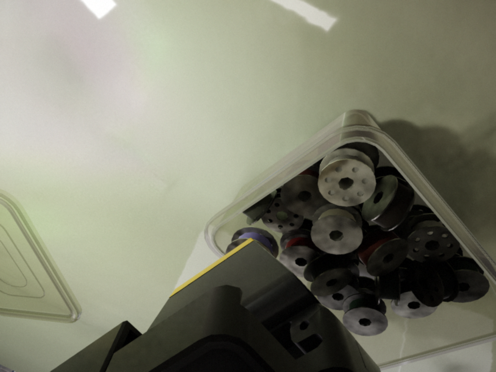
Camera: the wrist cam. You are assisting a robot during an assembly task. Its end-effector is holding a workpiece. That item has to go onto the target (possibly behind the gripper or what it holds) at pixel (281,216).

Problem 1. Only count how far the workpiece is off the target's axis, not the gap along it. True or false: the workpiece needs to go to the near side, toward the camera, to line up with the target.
True

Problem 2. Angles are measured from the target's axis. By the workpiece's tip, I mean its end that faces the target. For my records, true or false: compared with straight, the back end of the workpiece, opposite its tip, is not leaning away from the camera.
True

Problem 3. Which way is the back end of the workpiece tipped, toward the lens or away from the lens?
Toward the lens

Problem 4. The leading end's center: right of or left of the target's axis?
left

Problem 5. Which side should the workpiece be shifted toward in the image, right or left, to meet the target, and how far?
Right, 8.4 mm

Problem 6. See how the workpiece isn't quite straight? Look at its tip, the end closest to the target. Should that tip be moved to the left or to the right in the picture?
Left

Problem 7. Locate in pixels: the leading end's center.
x=254, y=246

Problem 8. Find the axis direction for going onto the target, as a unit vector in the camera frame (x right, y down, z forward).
[0.21, -0.56, 0.80]

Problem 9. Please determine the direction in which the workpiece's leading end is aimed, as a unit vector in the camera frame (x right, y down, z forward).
[0.26, -0.48, 0.84]

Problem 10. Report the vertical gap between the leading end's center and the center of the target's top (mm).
22.6

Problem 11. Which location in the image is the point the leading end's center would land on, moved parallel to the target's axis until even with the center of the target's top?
x=264, y=213
